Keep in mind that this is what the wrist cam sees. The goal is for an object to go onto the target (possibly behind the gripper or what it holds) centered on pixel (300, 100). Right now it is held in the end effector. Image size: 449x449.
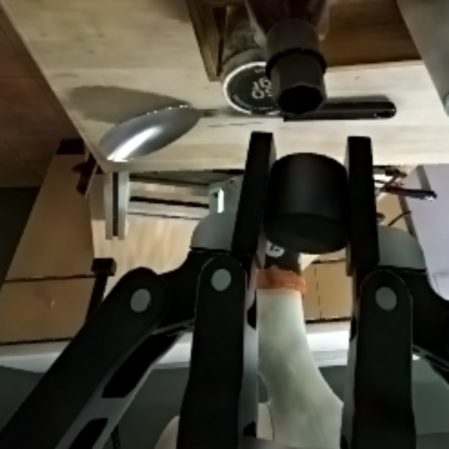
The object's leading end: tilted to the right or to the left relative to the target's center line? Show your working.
Leading end at (309, 175)
20 mm back along its center line: (305, 236)
If it were straight, that would be at (316, 238)
The difference has a component of 10.8 px to the left
At about 3.42 px/mm, that's 10.8 / 3.42 = 3.2 mm
Its rear end leans asin(3.2 / 20) = 9° that way, so its leading end points to the right
Answer: Right

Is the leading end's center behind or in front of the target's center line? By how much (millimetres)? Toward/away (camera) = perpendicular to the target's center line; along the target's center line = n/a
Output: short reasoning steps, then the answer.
Leading end at (309, 175), target at (300, 100)
Gap along the axis ≈ 32.2 mm
Pushed straight on, it lands at (299, 99)
Its miss has a component of 0.6 px toward the viewer
Scale that way ≈ 1.59 px/mm
Offset = 0.6 / 1.59 = 0.4 mm
Answer: 0.4 mm in front

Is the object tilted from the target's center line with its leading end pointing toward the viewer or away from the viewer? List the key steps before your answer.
If it were straight, the object would be seen about 63° from end-on
It's seen about 58° from end-on
Its rear end leans 63 - 58 = 5° toward the viewer, so its leading end points away from the viewer
Answer: Away

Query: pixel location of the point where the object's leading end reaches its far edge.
(311, 195)

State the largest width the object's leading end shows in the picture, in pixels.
79

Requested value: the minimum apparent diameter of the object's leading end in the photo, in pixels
43
